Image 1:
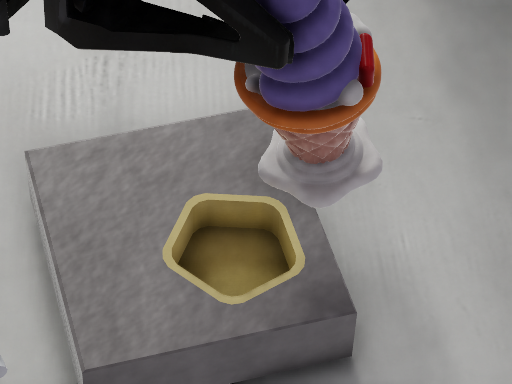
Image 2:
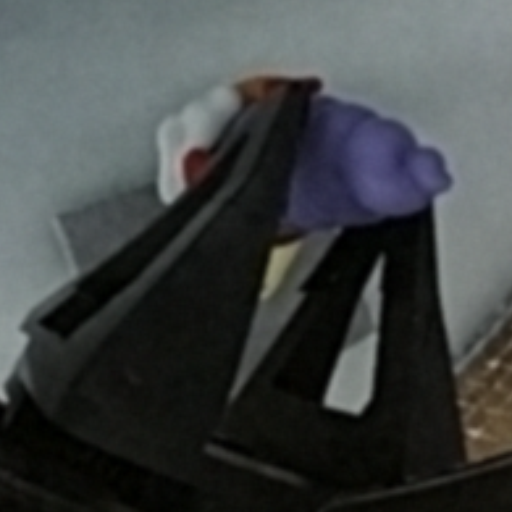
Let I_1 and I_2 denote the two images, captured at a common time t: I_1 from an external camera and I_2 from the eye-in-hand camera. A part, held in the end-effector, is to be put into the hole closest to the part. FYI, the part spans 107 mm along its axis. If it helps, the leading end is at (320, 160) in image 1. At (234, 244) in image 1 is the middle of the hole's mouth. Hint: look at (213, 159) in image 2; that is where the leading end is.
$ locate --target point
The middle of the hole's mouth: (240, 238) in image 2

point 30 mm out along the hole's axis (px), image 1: (235, 188)
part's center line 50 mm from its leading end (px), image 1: (308, 56)
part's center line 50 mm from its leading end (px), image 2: (272, 160)
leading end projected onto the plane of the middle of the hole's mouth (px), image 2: (192, 168)
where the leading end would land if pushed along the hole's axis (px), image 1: (316, 210)
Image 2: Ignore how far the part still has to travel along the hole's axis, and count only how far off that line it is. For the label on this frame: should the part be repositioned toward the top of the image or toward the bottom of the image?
Bottom
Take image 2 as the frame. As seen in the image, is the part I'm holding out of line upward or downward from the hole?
upward
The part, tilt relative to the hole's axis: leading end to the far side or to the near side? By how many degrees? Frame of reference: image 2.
far side, 1°
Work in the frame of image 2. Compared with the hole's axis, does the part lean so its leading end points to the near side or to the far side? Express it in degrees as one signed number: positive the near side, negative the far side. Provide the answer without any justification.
-1
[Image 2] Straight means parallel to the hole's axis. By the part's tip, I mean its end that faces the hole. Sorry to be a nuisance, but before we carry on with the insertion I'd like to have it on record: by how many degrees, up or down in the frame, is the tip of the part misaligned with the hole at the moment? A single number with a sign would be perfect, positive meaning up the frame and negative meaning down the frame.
+8°
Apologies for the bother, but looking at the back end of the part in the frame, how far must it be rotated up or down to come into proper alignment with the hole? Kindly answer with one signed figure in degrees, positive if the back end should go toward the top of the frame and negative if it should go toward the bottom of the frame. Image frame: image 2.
+8°
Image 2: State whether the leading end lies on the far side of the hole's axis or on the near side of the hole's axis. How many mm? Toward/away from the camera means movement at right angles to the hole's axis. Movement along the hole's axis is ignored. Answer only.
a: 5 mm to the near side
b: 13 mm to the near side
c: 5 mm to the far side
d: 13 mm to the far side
b
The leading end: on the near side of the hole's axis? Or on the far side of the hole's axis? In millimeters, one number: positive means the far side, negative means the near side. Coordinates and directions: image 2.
-13
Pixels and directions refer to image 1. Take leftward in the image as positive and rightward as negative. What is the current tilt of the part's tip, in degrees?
-8°
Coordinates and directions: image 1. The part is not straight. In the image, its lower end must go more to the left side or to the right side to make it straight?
left
